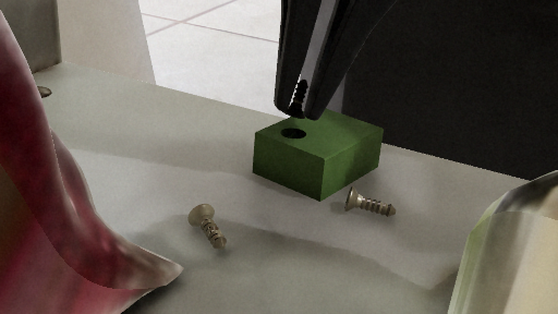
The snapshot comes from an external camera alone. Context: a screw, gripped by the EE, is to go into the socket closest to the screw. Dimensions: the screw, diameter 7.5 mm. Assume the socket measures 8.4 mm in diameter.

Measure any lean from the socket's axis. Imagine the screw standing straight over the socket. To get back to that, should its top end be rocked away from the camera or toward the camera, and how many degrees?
Toward the camera, 15 degrees.
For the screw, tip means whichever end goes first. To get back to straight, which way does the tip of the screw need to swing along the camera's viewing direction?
Away from the camera
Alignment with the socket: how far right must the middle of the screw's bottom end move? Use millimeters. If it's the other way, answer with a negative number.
+1
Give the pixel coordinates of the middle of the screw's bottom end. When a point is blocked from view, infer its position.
(293, 115)
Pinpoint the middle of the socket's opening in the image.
(293, 133)
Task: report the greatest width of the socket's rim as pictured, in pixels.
26 px
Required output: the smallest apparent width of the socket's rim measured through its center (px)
11 px
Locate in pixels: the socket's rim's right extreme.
(306, 134)
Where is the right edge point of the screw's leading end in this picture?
(304, 119)
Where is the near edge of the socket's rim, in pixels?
(292, 138)
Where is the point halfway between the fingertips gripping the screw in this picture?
(295, 113)
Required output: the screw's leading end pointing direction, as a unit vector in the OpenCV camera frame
[-0.29, 0.94, 0.18]
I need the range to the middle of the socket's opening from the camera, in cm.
24.6 cm
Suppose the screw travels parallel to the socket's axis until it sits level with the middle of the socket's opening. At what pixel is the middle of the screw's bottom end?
(291, 132)
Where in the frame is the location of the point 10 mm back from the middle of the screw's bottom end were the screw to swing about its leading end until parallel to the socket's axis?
(295, 86)
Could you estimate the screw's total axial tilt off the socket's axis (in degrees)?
20°
